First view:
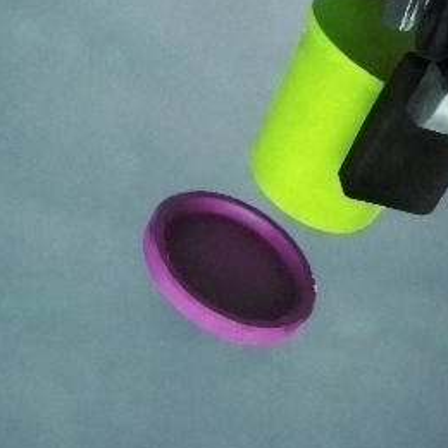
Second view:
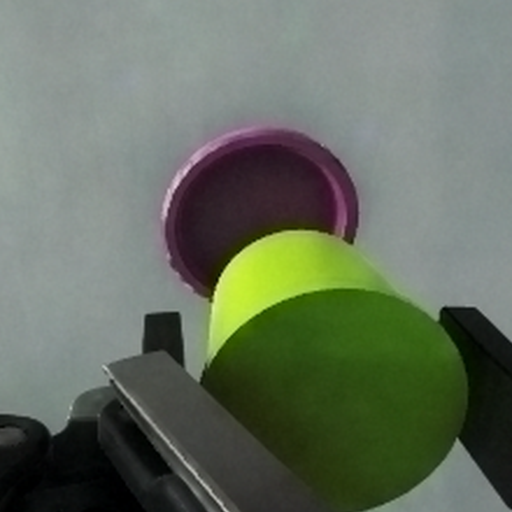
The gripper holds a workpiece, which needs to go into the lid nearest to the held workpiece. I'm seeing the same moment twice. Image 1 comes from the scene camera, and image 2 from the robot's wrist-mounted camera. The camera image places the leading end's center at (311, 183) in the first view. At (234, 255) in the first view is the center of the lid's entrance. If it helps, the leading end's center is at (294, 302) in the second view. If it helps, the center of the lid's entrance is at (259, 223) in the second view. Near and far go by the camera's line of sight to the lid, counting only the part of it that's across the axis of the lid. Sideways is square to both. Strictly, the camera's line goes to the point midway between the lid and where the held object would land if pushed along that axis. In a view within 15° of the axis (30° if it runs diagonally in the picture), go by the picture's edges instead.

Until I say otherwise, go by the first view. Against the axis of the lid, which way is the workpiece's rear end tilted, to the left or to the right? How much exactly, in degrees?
left, 1°
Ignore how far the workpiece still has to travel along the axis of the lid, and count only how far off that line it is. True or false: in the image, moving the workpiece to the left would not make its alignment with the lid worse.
True
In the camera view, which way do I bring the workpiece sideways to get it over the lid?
To the left
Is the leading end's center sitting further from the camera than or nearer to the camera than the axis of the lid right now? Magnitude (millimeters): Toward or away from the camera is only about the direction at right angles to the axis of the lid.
further, 9 mm
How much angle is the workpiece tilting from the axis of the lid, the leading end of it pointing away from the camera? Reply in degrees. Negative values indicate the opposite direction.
-1
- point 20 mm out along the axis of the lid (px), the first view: (266, 202)
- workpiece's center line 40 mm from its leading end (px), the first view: (383, 60)
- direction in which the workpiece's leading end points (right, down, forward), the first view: [-0.38, 0.76, 0.53]
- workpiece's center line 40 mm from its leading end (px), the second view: (335, 387)
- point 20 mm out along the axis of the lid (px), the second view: (270, 250)
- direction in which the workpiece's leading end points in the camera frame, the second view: [-0.04, -0.28, 0.96]
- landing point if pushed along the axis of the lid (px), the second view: (278, 261)
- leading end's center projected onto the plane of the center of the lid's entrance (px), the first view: (267, 252)
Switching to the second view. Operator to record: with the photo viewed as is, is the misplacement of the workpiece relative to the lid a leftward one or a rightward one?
Rightward
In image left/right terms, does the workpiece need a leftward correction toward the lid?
Yes
